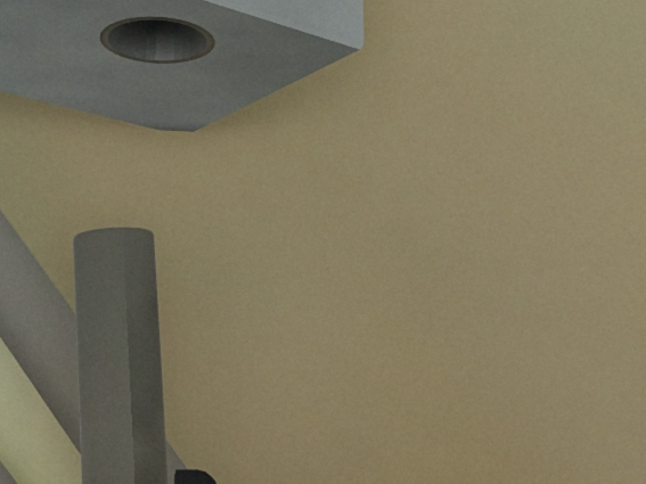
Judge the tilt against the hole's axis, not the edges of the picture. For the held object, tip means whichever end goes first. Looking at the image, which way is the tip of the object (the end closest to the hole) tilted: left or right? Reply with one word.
left
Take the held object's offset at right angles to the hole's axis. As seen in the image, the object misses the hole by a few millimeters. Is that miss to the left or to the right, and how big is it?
To the left, 3.3 mm
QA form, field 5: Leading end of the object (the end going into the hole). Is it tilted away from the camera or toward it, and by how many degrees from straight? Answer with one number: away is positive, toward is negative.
-5°
